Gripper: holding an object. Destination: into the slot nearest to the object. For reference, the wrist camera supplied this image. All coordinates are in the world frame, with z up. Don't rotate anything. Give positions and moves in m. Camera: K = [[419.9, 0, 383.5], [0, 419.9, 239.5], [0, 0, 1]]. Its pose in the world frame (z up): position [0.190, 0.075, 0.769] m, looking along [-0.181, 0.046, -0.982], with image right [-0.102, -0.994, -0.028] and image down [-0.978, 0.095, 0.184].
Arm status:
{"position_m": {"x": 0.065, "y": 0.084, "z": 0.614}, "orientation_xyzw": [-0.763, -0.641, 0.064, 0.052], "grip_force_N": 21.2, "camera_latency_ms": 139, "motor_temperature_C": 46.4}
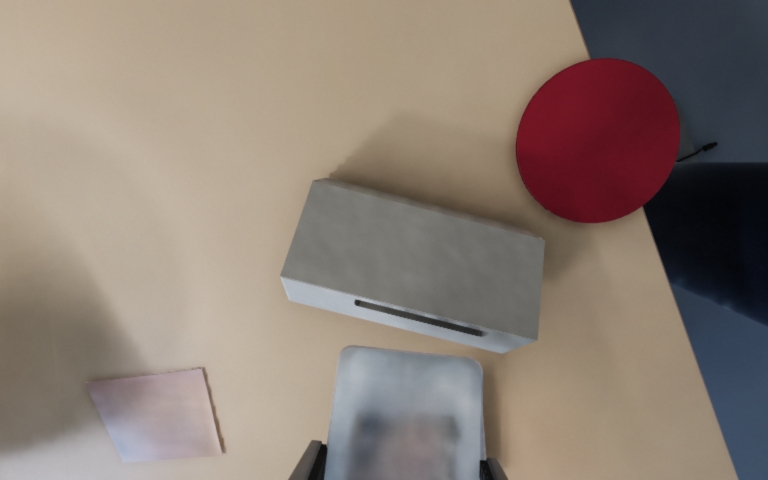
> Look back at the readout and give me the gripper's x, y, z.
{"x": 0.065, "y": 0.084, "z": 0.614}
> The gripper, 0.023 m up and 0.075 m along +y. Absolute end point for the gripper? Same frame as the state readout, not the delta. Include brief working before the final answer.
Now at {"x": 0.065, "y": 0.084, "z": 0.614}
Move by {"x": 0.000, "y": 0.075, "z": 0.023}
x: 0.065 + 0.000 = 0.065
y: 0.084 + 0.075 = 0.159
z: 0.614 + 0.023 = 0.637
Final answer: {"x": 0.065, "y": 0.159, "z": 0.637}
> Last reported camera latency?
139 ms
